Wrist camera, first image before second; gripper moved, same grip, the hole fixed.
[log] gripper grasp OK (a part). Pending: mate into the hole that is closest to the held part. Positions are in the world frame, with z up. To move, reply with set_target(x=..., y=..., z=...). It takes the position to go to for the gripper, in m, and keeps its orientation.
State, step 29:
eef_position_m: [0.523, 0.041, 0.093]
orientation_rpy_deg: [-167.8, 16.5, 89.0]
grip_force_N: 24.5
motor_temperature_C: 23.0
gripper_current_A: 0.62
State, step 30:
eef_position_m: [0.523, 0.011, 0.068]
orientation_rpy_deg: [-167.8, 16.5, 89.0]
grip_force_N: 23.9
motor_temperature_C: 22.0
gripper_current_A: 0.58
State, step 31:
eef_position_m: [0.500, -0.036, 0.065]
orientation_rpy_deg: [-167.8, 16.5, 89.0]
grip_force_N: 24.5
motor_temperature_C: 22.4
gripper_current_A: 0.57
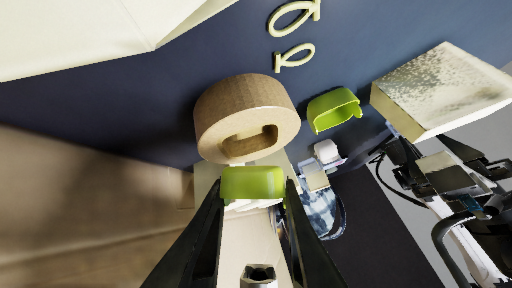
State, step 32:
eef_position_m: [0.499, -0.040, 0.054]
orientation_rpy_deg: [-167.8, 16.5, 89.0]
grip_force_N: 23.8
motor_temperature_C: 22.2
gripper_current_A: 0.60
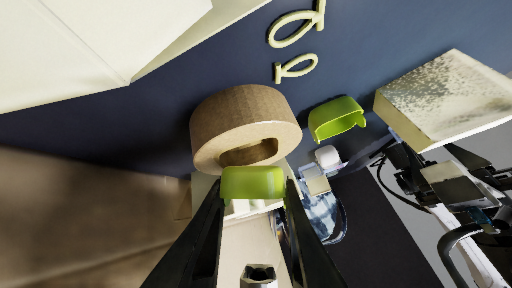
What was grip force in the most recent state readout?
23.8 N

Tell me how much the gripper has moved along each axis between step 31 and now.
[-0.001, -0.004, -0.011]

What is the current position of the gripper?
[0.499, -0.040, 0.054]
